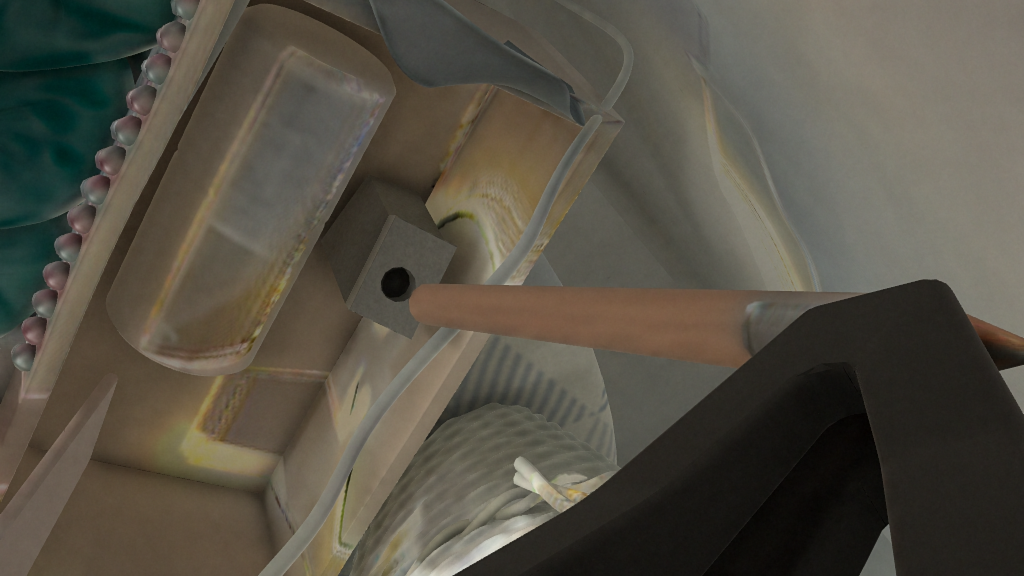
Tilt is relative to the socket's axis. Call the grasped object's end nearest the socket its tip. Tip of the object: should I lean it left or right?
Right.
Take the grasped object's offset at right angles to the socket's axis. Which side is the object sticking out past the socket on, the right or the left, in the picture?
left
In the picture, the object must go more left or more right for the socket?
More right
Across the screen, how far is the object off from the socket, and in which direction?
1.2 mm to the left
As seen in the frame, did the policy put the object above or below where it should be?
Above
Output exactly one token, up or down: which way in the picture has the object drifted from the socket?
up
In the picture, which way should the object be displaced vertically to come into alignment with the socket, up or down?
Down
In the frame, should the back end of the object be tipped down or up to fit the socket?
down
